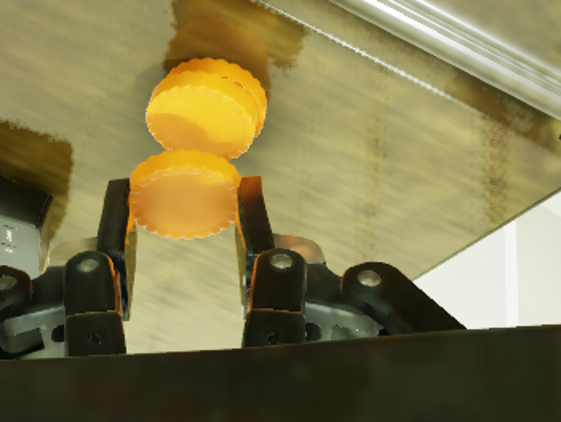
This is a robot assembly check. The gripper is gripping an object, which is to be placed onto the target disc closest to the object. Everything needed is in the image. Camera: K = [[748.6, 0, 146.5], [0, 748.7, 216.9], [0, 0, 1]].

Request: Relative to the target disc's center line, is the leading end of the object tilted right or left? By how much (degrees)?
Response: left, 12°
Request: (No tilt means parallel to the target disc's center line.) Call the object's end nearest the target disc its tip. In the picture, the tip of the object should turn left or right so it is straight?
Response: right
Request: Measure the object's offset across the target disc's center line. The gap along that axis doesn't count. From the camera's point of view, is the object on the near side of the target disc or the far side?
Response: The far side.
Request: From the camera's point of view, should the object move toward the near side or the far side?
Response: Toward the near side.
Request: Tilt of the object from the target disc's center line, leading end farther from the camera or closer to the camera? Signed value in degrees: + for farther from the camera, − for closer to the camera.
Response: 4
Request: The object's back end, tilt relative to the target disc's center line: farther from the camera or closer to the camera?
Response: closer
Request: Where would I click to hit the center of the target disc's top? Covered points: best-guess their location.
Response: x=199, y=127
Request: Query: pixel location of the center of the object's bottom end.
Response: x=185, y=186
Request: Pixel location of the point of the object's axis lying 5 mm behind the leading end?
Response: x=185, y=200
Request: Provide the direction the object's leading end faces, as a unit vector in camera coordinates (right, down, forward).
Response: [0.03, -0.79, 0.61]
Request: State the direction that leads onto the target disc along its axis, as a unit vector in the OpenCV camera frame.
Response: [0.24, -0.79, 0.56]
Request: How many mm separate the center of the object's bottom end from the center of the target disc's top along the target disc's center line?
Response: 18.8 mm
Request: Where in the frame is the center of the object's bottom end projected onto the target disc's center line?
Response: x=185, y=177
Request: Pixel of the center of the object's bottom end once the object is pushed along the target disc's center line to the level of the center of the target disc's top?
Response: x=198, y=137
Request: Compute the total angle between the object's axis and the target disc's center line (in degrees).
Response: 13°
